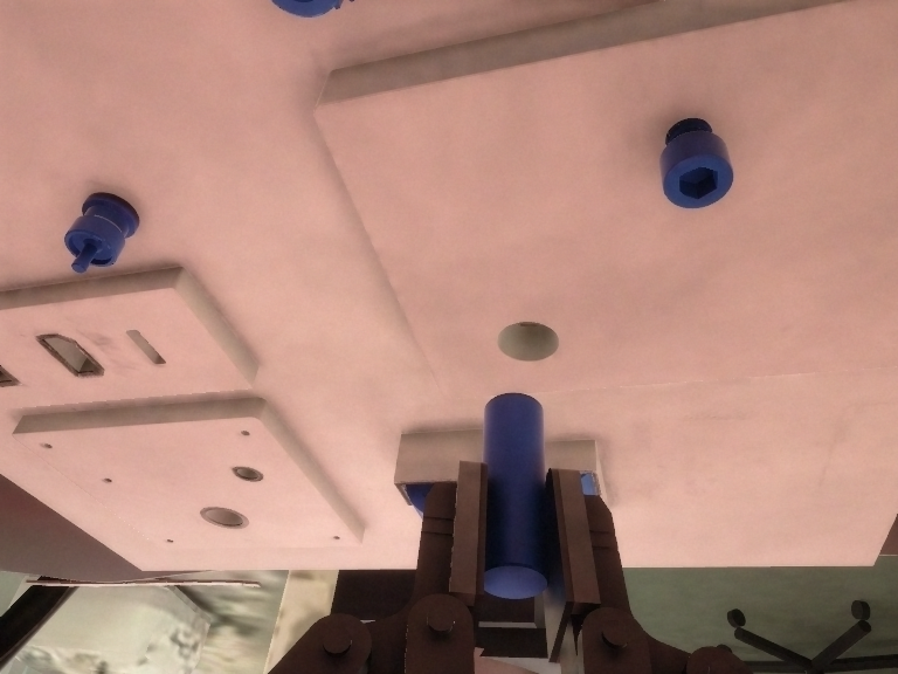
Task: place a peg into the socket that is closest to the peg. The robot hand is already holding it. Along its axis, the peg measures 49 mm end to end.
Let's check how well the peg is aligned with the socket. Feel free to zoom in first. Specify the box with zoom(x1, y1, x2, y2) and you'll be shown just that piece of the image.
zoom(270, 234, 710, 674)
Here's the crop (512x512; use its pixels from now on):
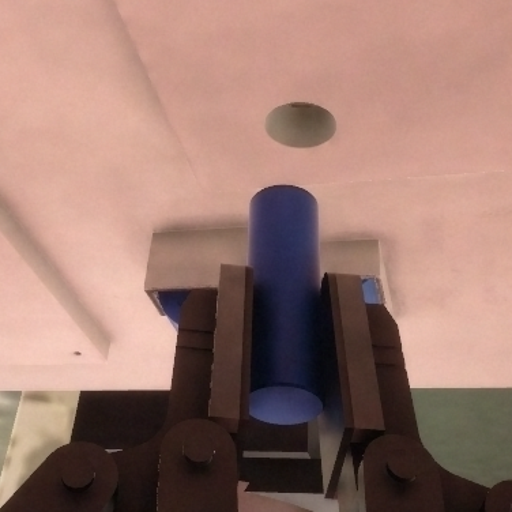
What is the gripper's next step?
Swing the peg's rear end 6° away from the viewer, pivoting on its leading end. Shift the peg 3.1 mm to the right and 7.5 mm toward the viewer. Then guide it straight in.
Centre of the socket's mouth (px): (300, 126)
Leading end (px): (283, 205)
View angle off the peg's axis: 50°
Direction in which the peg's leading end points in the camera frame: [0.07, -0.69, 0.72]
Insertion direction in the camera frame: [0.10, -0.76, 0.64]
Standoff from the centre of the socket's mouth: 18.0 mm
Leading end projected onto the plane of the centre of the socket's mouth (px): (286, 145)
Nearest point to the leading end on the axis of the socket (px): (298, 187)
